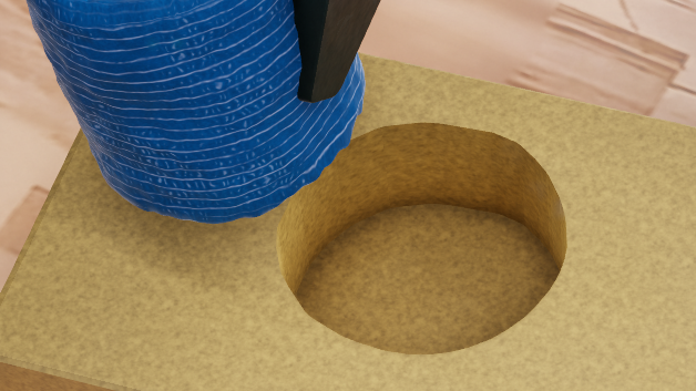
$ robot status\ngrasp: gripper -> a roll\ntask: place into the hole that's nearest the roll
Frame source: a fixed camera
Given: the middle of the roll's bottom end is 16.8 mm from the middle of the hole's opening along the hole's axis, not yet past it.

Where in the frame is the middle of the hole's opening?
(422, 233)
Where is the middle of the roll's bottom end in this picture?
(233, 126)
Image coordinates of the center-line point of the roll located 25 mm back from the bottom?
(196, 27)
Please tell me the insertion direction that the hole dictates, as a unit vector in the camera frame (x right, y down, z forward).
[0.06, 0.59, 0.81]
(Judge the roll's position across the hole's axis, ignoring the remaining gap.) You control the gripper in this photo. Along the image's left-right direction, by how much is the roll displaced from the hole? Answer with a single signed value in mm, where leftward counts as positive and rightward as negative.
+30.5 mm
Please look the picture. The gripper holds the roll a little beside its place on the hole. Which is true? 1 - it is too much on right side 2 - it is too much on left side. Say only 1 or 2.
2
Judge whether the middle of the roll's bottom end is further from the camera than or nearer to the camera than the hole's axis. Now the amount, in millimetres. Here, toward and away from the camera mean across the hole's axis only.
further, 16.4 mm
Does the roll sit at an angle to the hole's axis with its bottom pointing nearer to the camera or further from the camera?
nearer
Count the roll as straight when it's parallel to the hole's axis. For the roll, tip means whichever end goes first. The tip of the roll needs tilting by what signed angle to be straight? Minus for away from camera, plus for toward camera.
-7°
